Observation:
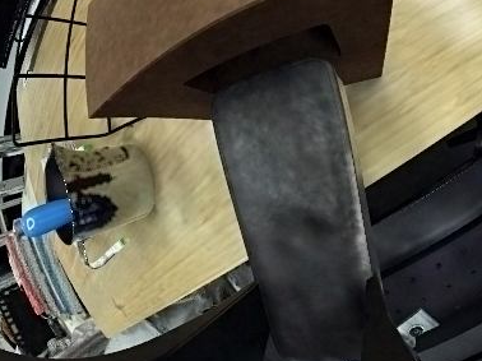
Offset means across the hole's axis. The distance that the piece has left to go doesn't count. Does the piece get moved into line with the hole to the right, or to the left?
left
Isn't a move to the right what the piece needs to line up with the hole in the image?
No
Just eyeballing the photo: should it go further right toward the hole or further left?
It should go further left.
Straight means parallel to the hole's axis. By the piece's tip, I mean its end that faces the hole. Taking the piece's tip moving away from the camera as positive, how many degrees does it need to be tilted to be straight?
-2.9°
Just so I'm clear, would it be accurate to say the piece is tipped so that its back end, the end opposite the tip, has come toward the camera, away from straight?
Yes
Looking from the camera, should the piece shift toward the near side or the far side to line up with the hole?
Near side
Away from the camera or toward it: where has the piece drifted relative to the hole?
Away from it
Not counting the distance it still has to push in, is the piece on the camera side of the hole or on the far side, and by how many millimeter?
On the far side, 15.1 mm.
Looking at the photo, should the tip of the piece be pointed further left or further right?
It should be pointed further left.
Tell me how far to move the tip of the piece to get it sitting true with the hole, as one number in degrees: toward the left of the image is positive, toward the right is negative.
1.5°
